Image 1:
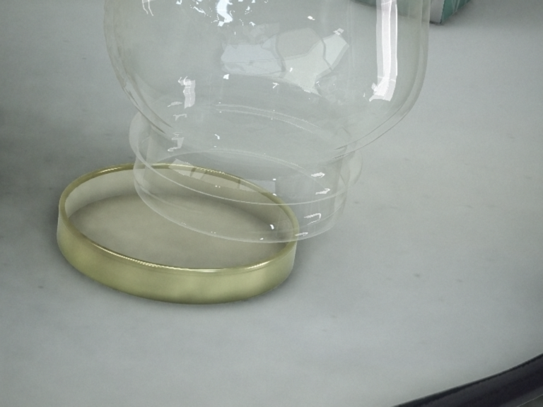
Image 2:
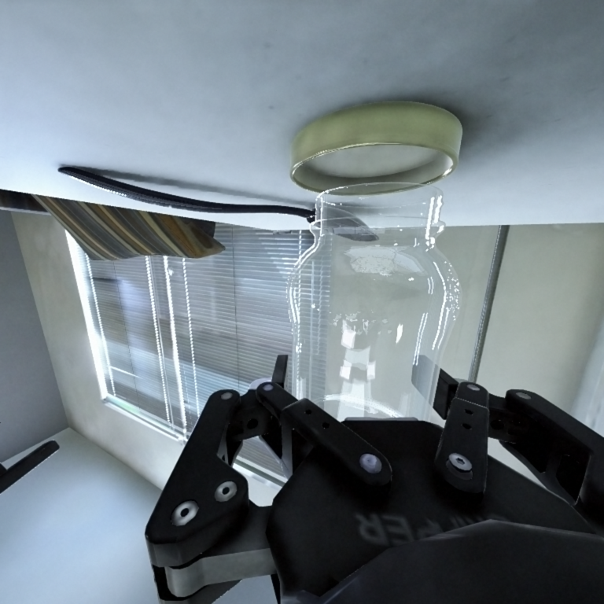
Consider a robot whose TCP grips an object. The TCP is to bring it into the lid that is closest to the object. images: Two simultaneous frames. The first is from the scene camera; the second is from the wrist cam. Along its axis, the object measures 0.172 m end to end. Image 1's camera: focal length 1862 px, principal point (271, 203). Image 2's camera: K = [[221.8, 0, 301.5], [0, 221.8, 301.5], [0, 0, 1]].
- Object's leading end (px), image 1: (238, 194)
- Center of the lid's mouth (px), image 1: (180, 213)
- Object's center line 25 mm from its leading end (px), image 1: (251, 112)
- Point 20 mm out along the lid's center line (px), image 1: (188, 146)
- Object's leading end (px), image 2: (375, 197)
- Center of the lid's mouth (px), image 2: (365, 178)
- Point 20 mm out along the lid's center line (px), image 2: (362, 226)
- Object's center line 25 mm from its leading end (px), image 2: (370, 248)
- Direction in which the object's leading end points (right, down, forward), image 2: [0.02, -0.97, -0.25]
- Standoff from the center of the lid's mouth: 5 mm
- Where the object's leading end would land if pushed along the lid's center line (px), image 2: (375, 187)
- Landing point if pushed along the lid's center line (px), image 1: (236, 209)
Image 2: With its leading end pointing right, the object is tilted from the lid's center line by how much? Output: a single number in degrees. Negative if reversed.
0
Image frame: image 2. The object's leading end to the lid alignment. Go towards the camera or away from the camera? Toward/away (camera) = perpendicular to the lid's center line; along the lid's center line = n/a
Towards
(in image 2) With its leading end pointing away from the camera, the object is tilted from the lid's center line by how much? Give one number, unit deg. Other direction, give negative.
-1
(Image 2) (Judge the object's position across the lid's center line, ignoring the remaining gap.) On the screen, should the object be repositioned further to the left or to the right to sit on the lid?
It should be repositioned further to the left.
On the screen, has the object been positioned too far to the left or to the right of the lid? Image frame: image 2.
It has been positioned too far to the right.
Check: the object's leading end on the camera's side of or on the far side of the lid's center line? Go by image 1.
Far side
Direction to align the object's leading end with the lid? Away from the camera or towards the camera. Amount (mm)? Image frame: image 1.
7 mm towards
